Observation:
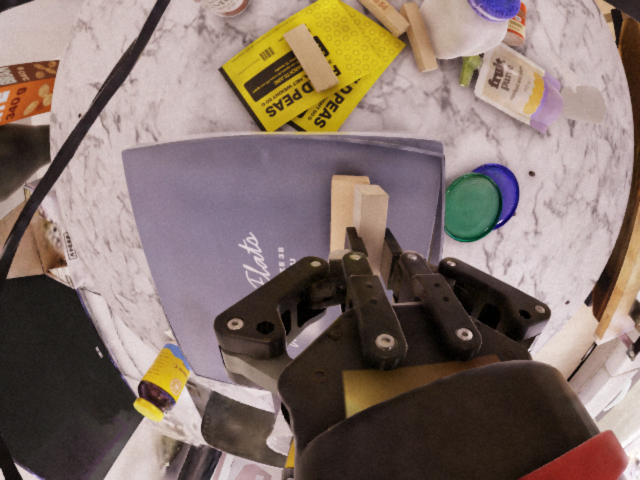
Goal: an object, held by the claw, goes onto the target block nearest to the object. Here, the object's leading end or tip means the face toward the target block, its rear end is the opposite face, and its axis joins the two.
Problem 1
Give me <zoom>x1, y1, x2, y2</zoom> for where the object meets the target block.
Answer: <zoom>290, 120, 480, 310</zoom>
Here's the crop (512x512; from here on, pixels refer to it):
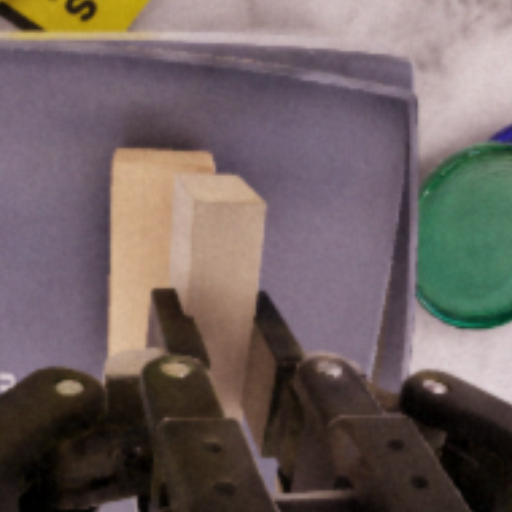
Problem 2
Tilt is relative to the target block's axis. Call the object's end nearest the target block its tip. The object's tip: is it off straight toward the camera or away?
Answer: Away, by 2.9°.
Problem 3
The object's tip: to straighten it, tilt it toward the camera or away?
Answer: Toward, by 2.9°.
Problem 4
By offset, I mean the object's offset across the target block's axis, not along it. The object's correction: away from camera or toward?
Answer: Away from the camera.
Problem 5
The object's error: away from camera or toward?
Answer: Toward the camera.
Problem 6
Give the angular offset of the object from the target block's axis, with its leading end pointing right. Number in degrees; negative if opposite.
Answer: -8.1
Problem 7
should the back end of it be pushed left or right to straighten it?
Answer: left
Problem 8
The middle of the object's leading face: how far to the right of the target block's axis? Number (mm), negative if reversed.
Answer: 9.7
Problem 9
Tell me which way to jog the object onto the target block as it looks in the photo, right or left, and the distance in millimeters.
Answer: Left, 9.7 millimeters
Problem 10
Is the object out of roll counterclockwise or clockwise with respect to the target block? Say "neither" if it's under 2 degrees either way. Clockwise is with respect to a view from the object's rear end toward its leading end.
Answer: neither
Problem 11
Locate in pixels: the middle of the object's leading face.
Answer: (195, 327)
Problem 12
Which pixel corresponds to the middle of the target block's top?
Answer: (157, 302)
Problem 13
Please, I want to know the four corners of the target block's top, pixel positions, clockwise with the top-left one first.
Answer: (110, 159), (216, 164), (195, 424), (105, 419)
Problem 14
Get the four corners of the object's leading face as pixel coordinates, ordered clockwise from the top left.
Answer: (174, 172), (238, 174), (211, 458), (156, 459)
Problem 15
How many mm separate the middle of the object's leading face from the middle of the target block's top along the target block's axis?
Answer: 17.8 mm
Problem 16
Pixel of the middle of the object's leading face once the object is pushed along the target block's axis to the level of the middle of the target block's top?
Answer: (193, 297)
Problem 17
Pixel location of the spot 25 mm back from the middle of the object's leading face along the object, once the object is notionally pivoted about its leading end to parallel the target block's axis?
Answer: (198, 380)
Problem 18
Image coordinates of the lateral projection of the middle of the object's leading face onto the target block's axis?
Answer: (155, 333)
